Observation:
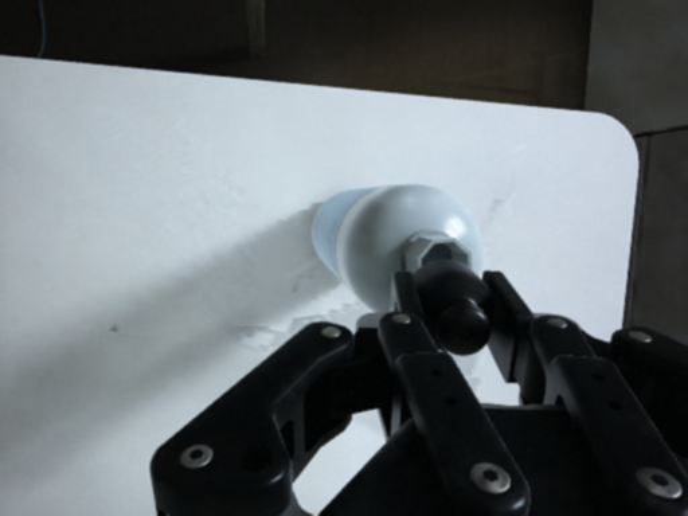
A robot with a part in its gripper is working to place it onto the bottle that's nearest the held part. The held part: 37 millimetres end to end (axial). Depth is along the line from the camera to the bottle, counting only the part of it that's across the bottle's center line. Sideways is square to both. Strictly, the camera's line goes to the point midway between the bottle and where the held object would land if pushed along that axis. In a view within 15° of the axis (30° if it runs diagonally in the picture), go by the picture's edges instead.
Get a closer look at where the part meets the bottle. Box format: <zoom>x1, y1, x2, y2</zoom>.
<zoom>370, 190, 550, 370</zoom>
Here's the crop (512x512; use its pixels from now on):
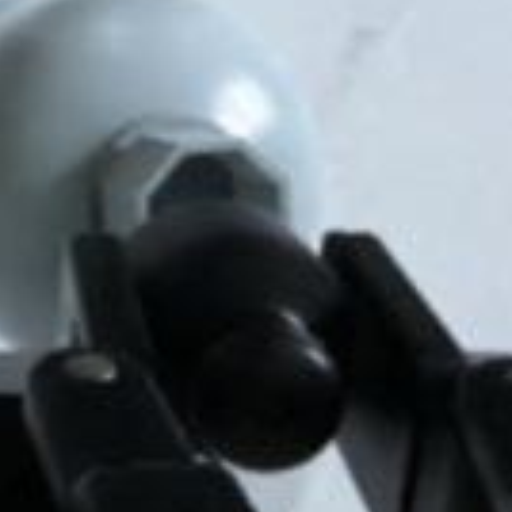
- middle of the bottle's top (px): [215, 220]
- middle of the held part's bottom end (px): [208, 300]
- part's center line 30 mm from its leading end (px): [259, 386]
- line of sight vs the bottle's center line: 23°
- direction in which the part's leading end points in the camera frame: [0.02, -0.23, 0.97]
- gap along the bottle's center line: 7.0 mm
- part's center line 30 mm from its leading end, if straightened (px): [311, 356]
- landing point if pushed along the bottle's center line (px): [188, 290]
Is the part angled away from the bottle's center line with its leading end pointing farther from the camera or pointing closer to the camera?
farther
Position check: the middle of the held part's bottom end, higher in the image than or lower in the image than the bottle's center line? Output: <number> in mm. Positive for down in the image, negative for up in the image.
9.9
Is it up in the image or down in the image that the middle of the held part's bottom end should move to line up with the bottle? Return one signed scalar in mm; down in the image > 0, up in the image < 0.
-9.9
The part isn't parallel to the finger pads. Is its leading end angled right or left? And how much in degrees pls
0°
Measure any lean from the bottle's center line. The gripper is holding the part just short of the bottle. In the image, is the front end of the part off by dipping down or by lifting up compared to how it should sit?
up
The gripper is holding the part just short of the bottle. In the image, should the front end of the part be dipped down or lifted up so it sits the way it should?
down
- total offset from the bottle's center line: 9.9 mm
